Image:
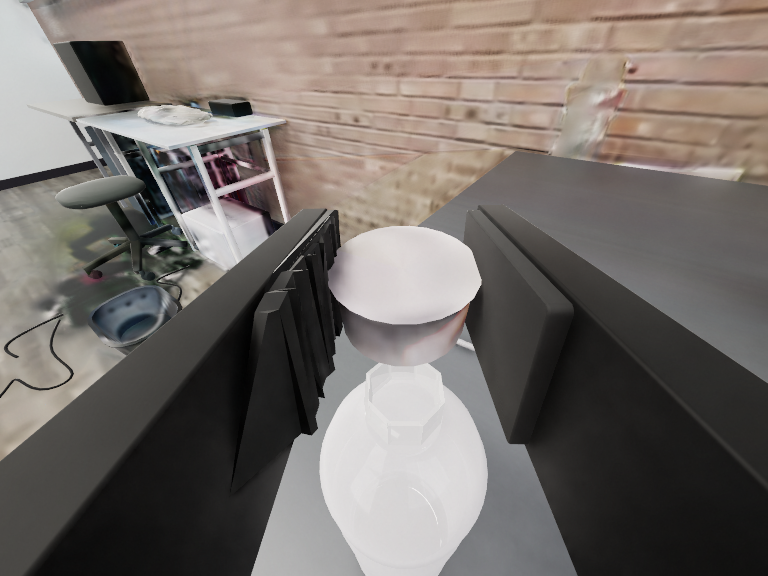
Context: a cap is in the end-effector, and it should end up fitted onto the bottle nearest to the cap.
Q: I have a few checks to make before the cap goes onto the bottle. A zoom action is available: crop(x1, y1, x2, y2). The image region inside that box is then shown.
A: crop(300, 240, 550, 490)
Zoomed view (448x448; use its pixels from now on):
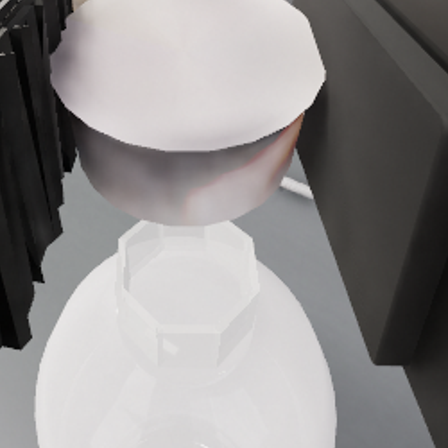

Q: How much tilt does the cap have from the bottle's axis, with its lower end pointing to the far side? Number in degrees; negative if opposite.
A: 3

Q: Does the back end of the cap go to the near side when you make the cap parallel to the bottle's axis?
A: no

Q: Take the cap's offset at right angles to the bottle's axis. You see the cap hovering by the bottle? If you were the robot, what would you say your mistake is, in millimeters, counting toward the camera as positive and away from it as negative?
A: -4.0 mm

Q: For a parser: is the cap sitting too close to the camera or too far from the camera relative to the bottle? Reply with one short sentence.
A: It is too far from the camera.

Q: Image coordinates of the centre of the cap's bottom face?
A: [183, 133]

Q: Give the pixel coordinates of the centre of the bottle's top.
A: [186, 263]

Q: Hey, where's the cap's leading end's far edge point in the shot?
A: [185, 64]

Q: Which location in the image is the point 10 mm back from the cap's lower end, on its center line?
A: [184, 84]

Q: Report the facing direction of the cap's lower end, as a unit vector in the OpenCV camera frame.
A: [0.04, 0.73, 0.68]

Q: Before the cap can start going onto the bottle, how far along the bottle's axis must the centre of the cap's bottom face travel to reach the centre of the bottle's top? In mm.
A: 28.3 mm

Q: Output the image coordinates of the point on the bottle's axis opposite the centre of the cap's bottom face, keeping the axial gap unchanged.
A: [189, 154]
